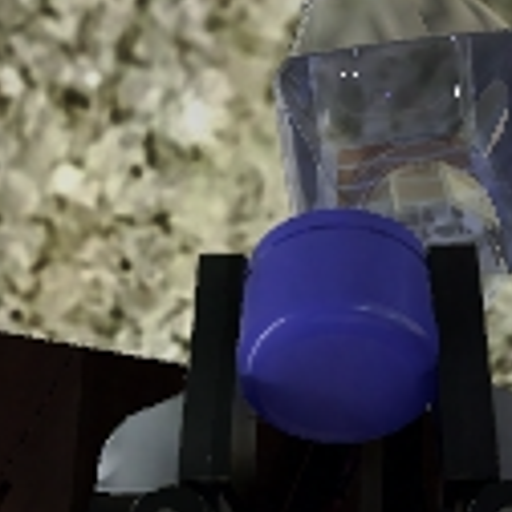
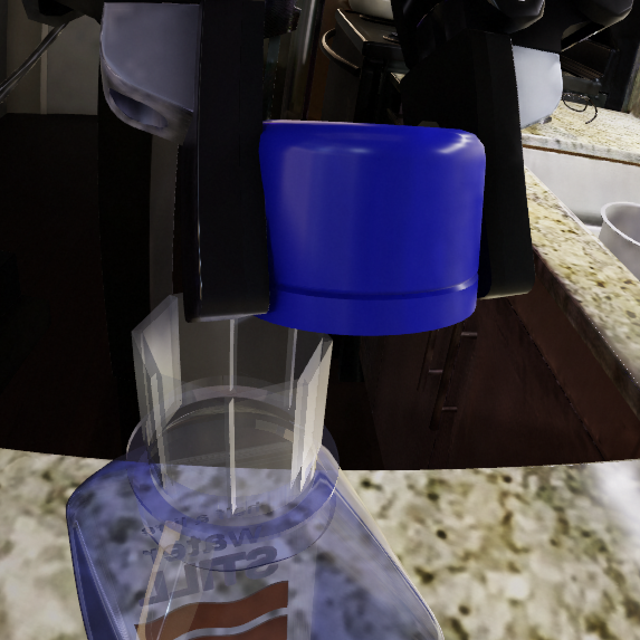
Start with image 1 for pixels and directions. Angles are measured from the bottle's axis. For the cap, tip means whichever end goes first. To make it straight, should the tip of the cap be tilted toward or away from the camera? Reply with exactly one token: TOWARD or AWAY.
AWAY
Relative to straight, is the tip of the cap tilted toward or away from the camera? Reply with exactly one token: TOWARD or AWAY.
TOWARD
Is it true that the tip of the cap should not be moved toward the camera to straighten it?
Yes
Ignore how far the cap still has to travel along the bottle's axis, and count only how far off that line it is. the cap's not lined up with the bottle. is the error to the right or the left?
to the left
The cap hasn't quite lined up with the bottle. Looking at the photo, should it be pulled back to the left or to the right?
It should be pulled back to the right.
